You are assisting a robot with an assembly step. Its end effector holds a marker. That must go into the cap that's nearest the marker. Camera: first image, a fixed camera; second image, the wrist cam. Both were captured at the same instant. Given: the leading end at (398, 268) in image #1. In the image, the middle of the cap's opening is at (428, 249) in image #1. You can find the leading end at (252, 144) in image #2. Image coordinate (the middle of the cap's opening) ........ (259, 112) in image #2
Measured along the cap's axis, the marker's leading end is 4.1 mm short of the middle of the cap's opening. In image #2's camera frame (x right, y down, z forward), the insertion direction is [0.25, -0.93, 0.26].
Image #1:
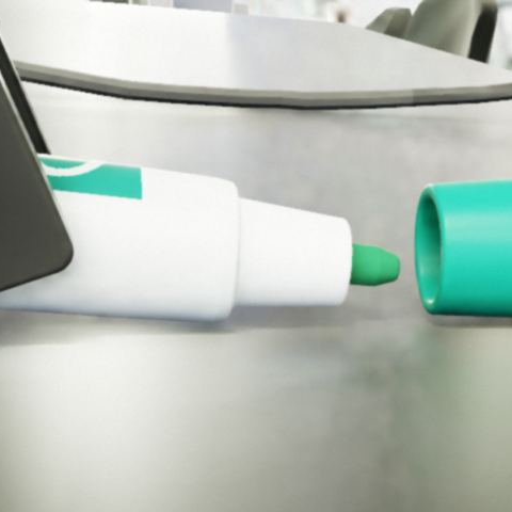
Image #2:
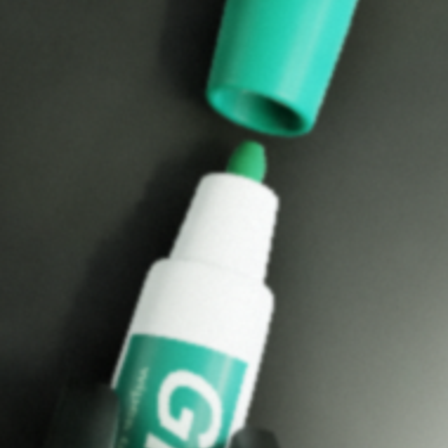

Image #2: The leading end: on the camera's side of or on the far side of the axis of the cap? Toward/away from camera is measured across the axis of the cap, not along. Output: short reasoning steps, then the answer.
Image #2: leading end at (252, 144), cap at (259, 112)
Image #1: leading end at (398, 268), cap at (428, 249)
Let g be the gap along the axis, d the offset away from image #2's camera, and s the offset to the right in image #2
s ≈ 0.5 mm
In image #2 it looks 4.6 mm out along the axis: 0.94 g + 0.34 d = 4.6
In image #1 it looks 2.4 mm across the axis (down is positive): 1.0 d + 0.09 s = 2.4
Solving: g = 4.0 mm, d = 2.4 mm
Answer: Far side
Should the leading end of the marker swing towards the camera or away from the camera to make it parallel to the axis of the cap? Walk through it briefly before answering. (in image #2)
If it were straight, the marker would be seen about 72° from end-on
It's seen about 67° from end-on
Its tail end leans 72 - 67 = 5° towards the camera, so its leading end points away from the camera
Answer: Towards
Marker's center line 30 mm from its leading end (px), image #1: (149, 244)
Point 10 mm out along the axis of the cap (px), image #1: (351, 248)
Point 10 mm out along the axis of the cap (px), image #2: (239, 177)
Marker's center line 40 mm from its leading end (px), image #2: (173, 420)
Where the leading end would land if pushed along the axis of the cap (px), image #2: (260, 119)
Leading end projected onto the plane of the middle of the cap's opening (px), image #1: (428, 268)
